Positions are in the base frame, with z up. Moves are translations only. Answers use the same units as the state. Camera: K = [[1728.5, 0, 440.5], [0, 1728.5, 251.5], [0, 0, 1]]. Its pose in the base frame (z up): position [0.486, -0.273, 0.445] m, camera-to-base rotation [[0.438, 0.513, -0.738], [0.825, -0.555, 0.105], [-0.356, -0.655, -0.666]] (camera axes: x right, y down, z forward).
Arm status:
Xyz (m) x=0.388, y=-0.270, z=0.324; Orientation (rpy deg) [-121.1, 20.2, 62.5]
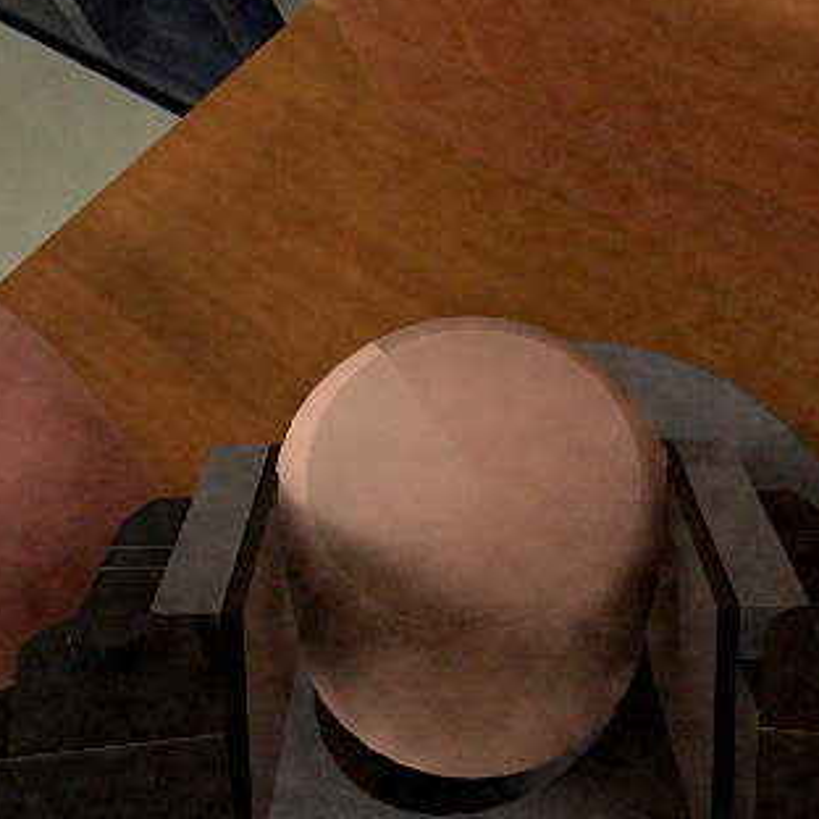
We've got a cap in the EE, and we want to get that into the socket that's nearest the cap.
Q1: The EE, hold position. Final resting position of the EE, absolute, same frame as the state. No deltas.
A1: x=0.388, y=-0.270, z=0.324

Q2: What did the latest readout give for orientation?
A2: [-121.1, 20.2, 62.5]
